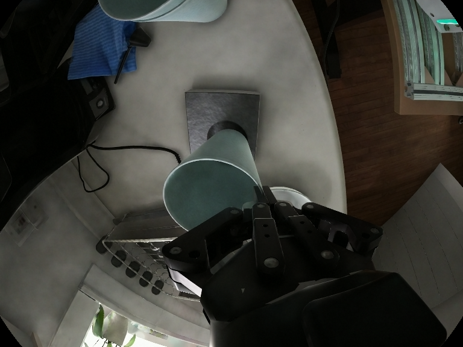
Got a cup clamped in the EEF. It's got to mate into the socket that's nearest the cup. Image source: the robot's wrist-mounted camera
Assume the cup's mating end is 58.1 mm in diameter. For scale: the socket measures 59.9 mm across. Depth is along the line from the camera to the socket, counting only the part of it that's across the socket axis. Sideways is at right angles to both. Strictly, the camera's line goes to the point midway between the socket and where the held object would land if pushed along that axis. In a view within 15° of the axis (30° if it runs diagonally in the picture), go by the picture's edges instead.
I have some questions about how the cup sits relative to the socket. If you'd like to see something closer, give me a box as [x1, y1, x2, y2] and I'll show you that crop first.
[120, 110, 280, 270]
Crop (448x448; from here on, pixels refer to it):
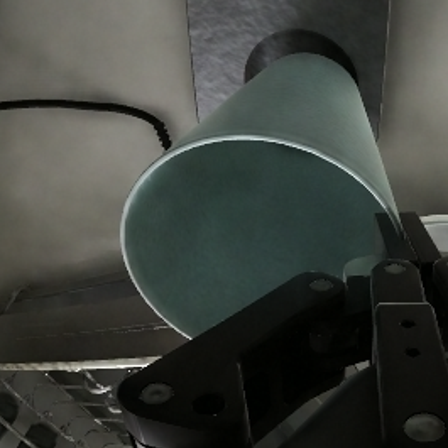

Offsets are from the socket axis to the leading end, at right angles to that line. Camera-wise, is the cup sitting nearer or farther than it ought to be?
farther

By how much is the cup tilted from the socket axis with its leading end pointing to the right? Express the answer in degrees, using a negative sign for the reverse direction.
-3

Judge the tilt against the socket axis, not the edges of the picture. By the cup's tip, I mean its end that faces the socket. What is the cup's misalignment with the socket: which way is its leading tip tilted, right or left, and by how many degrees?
Left, 3 degrees

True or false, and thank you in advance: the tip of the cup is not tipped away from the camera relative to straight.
False

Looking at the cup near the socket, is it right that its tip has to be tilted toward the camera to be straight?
Yes
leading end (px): (306, 104)
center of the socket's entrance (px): (300, 84)
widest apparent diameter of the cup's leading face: 108 px
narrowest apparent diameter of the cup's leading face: 99 px
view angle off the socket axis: 28°
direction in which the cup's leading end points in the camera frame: [0.10, -0.50, 0.86]
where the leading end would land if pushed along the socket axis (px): (308, 100)
